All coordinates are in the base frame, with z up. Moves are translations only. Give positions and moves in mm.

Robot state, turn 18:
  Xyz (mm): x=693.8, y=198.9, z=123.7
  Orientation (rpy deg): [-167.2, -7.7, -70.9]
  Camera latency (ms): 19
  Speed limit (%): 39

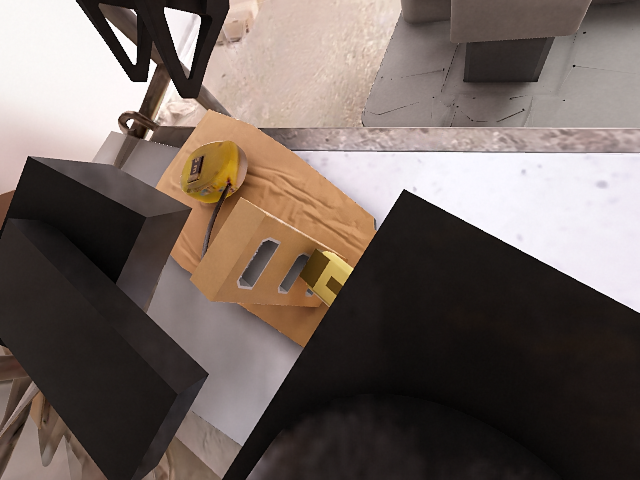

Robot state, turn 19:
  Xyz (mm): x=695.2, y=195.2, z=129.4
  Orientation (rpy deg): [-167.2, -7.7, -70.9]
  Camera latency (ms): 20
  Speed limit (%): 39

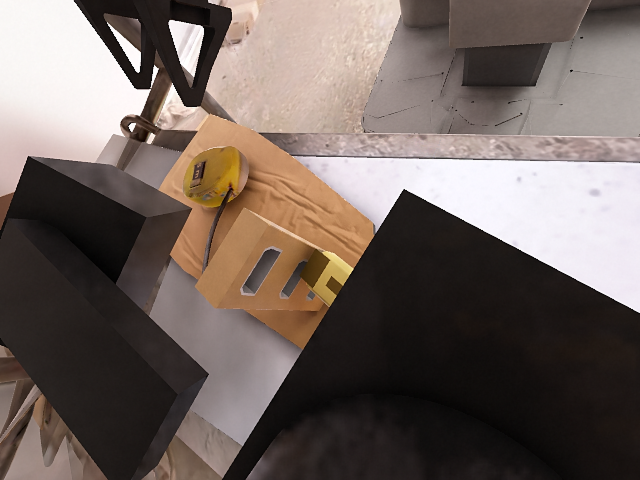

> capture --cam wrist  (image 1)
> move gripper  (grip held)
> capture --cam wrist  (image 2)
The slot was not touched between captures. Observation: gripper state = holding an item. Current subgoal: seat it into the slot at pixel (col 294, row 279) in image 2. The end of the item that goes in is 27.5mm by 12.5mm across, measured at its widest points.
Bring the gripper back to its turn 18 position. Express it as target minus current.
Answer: x=-1.4, y=3.7, z=-5.7

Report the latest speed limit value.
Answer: 39%
